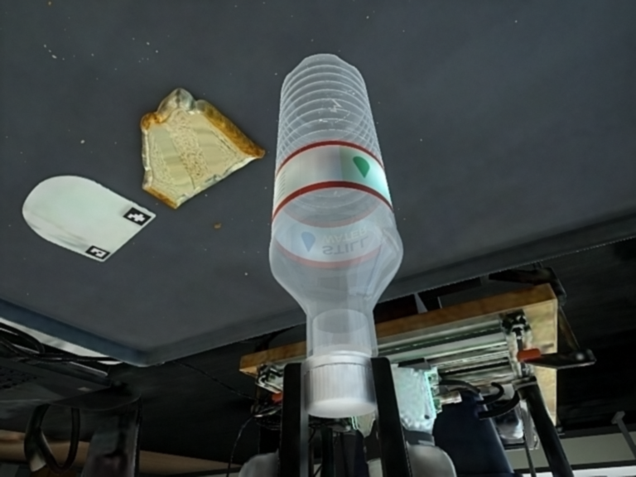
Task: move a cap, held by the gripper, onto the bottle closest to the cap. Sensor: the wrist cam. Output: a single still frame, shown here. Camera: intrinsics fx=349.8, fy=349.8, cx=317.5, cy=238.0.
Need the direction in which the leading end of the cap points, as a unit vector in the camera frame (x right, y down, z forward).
[-0.03, -0.79, 0.61]
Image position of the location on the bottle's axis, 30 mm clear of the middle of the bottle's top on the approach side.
(349, 447)
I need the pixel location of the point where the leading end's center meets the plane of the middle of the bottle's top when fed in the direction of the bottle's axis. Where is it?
(337, 355)
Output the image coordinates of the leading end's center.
(338, 362)
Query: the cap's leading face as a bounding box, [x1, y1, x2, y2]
[301, 349, 374, 374]
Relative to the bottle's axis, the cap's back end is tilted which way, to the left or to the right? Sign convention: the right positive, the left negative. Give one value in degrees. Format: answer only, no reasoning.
0
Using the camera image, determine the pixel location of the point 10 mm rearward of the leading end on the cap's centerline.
(339, 391)
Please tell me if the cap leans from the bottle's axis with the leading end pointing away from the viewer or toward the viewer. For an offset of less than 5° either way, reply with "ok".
ok
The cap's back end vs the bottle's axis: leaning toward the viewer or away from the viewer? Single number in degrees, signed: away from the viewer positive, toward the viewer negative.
1
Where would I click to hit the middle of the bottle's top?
(342, 355)
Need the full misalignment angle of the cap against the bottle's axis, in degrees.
1
